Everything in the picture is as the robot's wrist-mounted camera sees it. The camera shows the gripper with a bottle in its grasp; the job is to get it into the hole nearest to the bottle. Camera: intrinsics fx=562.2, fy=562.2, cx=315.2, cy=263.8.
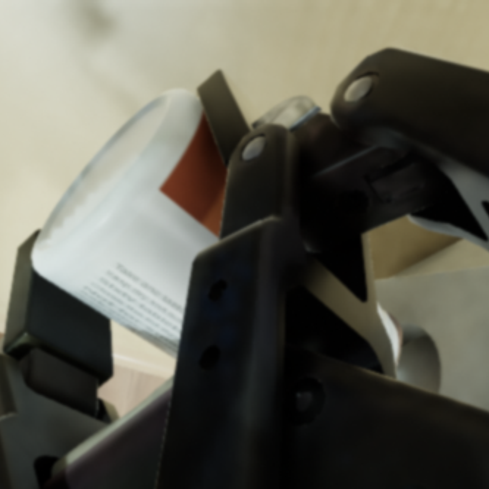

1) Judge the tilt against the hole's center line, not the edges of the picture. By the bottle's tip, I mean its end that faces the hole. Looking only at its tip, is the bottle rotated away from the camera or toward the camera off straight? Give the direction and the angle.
Away from the camera, 3°

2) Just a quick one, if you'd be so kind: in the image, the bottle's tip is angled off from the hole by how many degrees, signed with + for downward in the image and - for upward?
+13°

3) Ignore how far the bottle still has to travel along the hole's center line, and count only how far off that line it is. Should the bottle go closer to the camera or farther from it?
Farther

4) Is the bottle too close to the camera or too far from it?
Too close

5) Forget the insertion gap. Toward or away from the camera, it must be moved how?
Away from the camera

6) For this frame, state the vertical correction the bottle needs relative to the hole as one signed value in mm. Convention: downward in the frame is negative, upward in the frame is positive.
-1.5 mm

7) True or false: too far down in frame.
False
